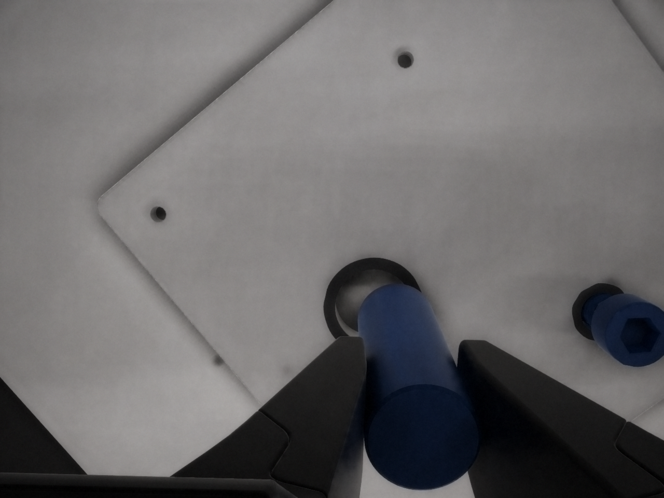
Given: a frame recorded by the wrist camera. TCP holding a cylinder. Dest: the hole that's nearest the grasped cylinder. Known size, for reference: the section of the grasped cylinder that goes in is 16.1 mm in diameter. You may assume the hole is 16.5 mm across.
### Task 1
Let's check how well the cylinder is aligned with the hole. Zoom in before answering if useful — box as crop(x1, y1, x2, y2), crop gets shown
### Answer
crop(260, 220, 530, 490)
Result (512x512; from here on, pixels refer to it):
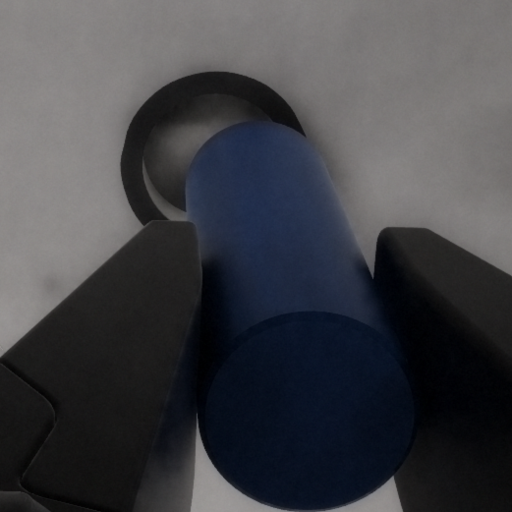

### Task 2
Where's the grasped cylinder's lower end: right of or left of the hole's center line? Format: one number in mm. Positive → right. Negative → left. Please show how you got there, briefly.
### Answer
Leading end at (256, 188), hole at (214, 165)
Gap along the axis ≈ 3.9 mm
Pushed straight in, it lands at (254, 179)
Its miss has a component of 39.4 px right
Scale that way ≈ 8.72 px/mm
Offset = 39.4 / 8.72 = 4.5 mm
Answer: 4.5

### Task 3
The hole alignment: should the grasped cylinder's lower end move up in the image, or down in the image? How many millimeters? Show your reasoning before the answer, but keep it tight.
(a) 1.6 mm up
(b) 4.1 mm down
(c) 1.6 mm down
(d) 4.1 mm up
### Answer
Leading end at (256, 188), hole at (214, 165)
Gap along the axis ≈ 3.9 mm
Pushed straight in, it lands at (254, 179)
Its miss has a component of 13.9 px down in the image
Scale that way ≈ 8.5 px/mm
Offset = 13.9 / 8.5 = 1.6 mm
Answer: a

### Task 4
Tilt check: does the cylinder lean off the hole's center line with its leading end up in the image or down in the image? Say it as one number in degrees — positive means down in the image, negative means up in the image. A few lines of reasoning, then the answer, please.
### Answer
Leading end at (256, 188)
50 mm back along its center line: (314, 413)
If it were straight, that would be at (311, 360)
The difference has a component of 53.8 px down in the image
At about 13.26 px/mm, that's 53.8 / 13.26 = 4.1 mm
Its tail end leans asin(4.1 / 50) = 5° that way, so its leading end points up in the image
Answer: -5

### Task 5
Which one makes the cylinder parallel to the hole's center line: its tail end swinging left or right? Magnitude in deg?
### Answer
0°

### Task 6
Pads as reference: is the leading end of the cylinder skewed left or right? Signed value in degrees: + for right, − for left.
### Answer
0
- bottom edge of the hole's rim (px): (214, 236)
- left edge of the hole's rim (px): (141, 165)
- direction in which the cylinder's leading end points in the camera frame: [0.01, -0.22, 0.98]
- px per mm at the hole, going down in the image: 8.5
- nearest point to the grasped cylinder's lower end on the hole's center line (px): (216, 173)
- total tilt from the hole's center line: 5°
